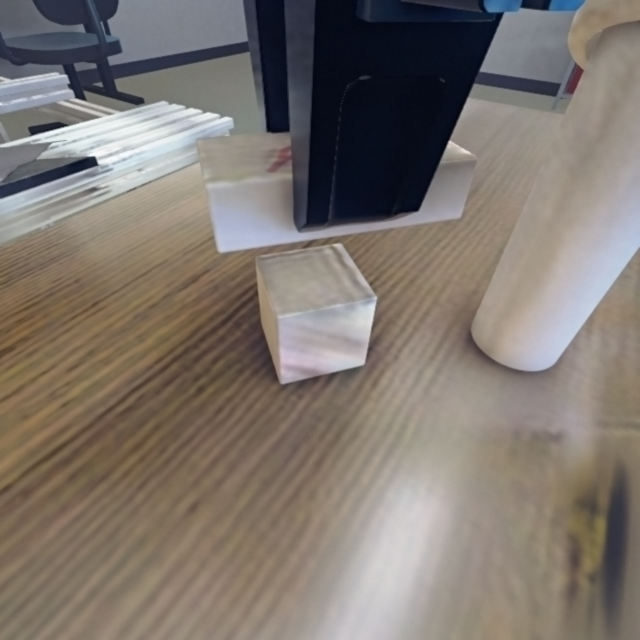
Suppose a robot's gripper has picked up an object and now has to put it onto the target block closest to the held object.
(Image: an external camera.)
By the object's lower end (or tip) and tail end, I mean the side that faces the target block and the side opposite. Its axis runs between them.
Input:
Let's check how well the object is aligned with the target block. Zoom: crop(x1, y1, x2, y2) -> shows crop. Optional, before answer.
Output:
crop(140, 100, 500, 460)
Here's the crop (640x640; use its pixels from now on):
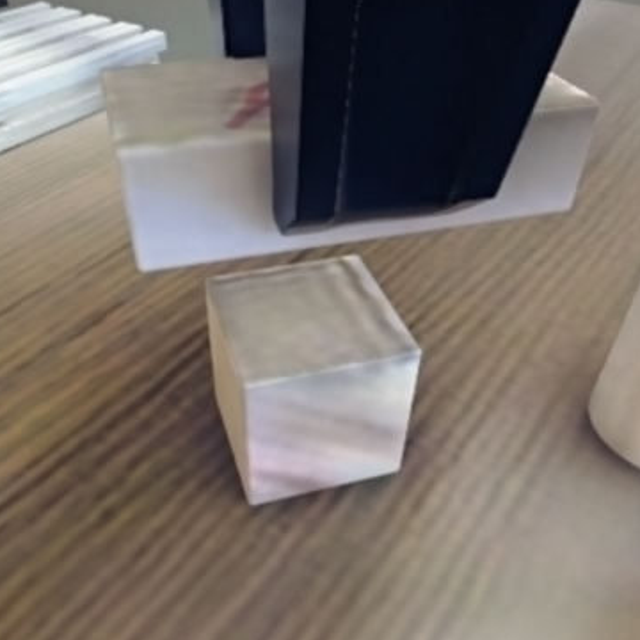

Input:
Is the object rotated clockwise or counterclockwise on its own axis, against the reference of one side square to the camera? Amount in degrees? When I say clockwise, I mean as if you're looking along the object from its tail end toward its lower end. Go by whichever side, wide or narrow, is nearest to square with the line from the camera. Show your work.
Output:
Across its lower end, its midline runs from (127, 218) to (519, 169)
Square to the camera, that would run from (132, 184) to (544, 199)
So it's rolled about 20° counterclockwise
Answer: 20 degrees counterclockwise

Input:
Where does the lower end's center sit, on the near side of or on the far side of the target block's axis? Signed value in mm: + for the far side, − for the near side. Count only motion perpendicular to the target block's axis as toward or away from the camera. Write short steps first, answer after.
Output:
Lower end at (337, 191), target block at (306, 310)
Gap along the axis ≈ 19.4 mm
Pushed straight on, it lands at (331, 300)
Its miss has a component of 11.0 px to the far side
Scale that way ≈ 3.71 px/mm
Offset = 11.0 / 3.71 = 3.0 mm
Answer: 3.0

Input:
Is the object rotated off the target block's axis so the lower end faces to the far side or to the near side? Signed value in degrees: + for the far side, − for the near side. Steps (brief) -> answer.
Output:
Lower end at (337, 191)
10 mm back along its center line: (340, 122)
If it were straight, that would be at (341, 122)
The difference has a component of 0.8 px to the far side
At about 3.03 px/mm, that's 0.8 / 3.03 = 0.3 mm
Its tail end leans asin(0.3 / 10) = 2° that way, so its lower end points to the near side
Answer: -2
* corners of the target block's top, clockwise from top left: (201, 275), (359, 251), (424, 350), (239, 387)
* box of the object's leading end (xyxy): [117, 133, 571, 275]
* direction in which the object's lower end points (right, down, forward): [-0.02, 0.74, 0.68]
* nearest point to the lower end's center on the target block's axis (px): (309, 200)
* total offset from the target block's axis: 5.0 mm
